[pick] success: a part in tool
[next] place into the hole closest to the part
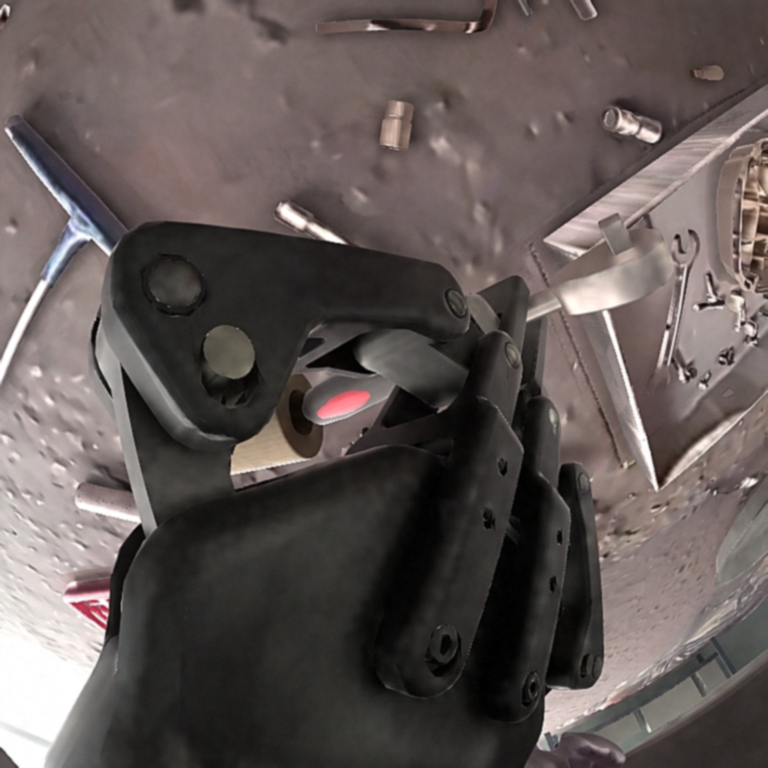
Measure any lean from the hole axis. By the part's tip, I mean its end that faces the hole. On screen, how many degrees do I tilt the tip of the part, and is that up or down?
6°, up

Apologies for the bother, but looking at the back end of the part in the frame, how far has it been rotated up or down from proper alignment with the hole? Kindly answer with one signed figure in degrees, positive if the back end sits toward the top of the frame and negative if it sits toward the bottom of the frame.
+6°

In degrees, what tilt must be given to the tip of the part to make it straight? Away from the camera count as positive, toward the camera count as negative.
-27°

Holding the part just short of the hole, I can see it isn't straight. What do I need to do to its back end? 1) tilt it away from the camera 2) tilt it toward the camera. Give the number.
1

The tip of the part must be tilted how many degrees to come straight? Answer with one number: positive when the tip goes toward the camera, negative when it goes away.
+27°
